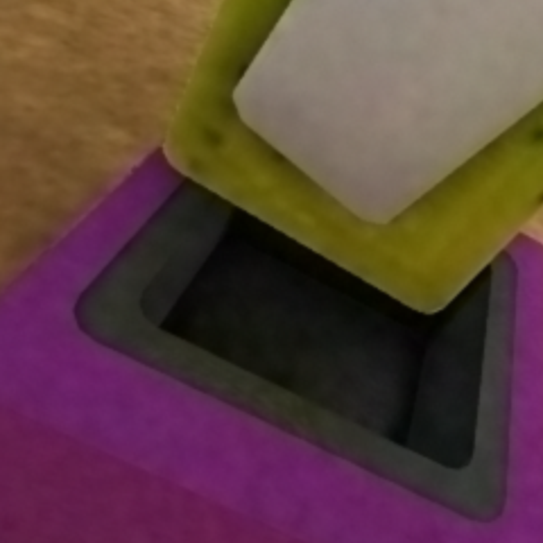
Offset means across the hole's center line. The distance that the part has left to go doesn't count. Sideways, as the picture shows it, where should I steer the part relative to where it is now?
Further right
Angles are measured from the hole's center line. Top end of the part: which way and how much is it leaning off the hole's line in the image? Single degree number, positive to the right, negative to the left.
5°
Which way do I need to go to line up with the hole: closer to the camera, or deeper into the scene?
Closer to the camera.
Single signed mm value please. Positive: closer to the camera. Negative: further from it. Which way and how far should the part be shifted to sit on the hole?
8.3
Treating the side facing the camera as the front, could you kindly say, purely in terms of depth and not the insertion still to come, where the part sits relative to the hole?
Behind it
